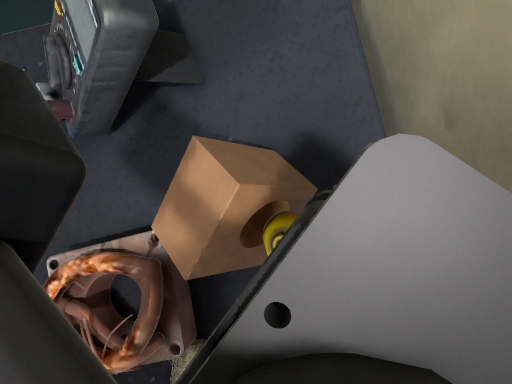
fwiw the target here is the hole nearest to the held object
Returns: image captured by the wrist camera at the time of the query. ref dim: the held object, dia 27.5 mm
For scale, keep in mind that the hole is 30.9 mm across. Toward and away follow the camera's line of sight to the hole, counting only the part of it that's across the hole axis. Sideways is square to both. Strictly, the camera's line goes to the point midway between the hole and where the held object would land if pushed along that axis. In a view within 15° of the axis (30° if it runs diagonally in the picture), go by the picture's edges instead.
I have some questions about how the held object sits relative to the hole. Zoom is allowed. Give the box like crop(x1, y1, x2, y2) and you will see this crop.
crop(220, 150, 330, 260)
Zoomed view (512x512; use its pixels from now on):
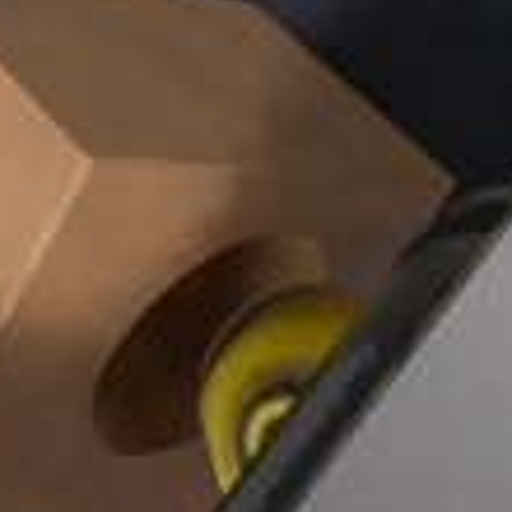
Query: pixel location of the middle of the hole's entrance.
(211,348)
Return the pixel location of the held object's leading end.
(243,334)
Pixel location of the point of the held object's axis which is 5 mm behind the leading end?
(277,365)
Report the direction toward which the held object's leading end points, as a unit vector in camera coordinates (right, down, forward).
[-0.67, -0.60, 0.43]
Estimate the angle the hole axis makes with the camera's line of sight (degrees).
62
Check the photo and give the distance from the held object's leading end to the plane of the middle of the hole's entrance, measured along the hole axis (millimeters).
3.0
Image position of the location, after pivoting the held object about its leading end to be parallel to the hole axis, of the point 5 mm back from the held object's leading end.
(273,366)
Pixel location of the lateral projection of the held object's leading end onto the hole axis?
(228,366)
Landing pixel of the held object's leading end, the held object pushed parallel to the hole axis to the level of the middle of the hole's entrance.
(226,315)
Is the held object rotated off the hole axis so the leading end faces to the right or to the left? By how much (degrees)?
4° left
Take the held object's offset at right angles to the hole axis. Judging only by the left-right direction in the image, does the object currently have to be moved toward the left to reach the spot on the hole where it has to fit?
Yes
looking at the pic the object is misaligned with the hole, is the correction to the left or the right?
to the left
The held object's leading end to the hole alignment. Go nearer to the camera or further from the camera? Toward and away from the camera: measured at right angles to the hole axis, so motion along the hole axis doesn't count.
Further
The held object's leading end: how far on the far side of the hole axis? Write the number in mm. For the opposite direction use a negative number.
-3.1
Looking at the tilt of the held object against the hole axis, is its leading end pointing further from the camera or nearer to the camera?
Nearer
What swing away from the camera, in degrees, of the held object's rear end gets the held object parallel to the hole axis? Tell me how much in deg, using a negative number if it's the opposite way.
-7
